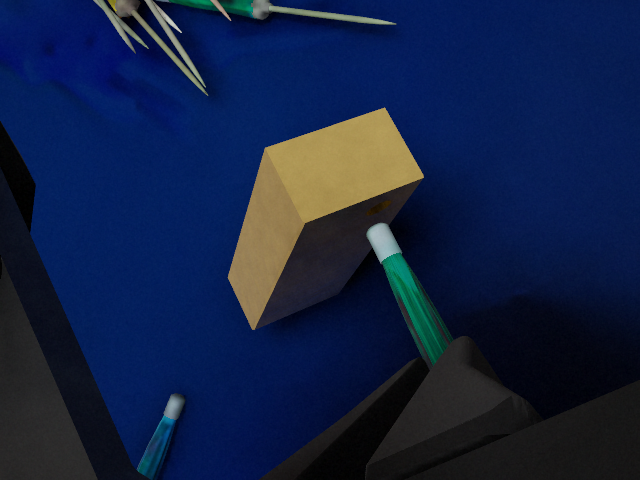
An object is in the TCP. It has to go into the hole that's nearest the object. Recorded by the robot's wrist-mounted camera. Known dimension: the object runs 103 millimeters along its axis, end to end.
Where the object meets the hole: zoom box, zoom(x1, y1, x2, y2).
zoom(270, 160, 460, 350)
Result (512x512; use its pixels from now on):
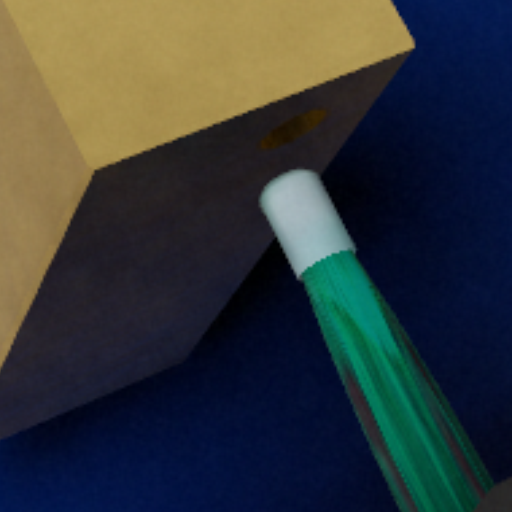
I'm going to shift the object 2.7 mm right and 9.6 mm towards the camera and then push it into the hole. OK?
No. That move goes the wrong way. Shift the object 2.7 mm right and 9.6 mm away from the camera. Then slide it straight in.
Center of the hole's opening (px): [292, 129]
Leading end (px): [282, 178]
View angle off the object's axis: 74 degrees
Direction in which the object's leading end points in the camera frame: [-0.42, -0.86, 0.29]
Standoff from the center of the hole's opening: 5.9 mm
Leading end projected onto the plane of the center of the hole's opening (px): [250, 118]
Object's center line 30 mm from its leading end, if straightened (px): [456, 501]
